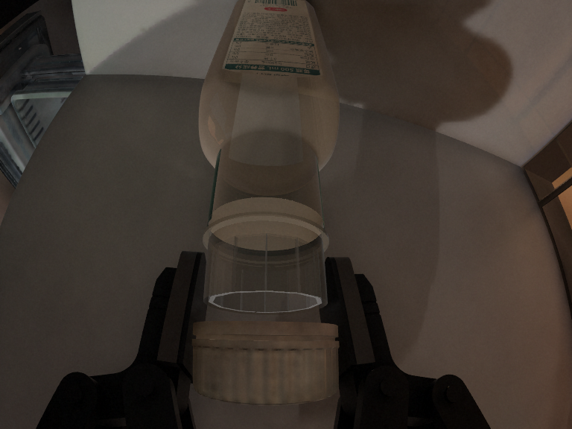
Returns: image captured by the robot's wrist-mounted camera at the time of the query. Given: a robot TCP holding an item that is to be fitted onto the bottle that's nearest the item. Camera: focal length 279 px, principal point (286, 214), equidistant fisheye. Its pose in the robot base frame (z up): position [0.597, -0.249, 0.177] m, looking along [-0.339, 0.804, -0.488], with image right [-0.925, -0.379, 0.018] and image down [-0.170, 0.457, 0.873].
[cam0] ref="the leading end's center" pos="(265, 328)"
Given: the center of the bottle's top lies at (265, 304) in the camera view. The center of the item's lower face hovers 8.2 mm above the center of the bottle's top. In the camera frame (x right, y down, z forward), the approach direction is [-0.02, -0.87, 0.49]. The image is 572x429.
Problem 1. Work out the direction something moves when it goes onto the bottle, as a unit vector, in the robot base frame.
[0.00, 0.00, -1.00]
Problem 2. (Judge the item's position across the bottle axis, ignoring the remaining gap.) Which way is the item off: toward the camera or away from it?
Toward the camera, 5 mm.
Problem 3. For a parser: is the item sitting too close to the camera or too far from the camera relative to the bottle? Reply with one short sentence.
It is too close to the camera.
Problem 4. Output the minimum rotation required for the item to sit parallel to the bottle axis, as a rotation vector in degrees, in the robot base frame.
[1, 0, 0]
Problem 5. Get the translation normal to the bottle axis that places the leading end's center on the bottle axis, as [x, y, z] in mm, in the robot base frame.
[-1.5, 4.9, 0.0]
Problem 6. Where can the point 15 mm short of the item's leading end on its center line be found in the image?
(265, 379)
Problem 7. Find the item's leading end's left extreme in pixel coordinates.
(195, 325)
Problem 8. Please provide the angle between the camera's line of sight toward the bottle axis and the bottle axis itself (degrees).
79°
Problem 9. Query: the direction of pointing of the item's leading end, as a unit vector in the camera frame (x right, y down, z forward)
[-0.02, -0.88, 0.47]
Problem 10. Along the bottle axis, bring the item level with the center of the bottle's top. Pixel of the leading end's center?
(265, 300)
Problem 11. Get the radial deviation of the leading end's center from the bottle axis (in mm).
5 mm
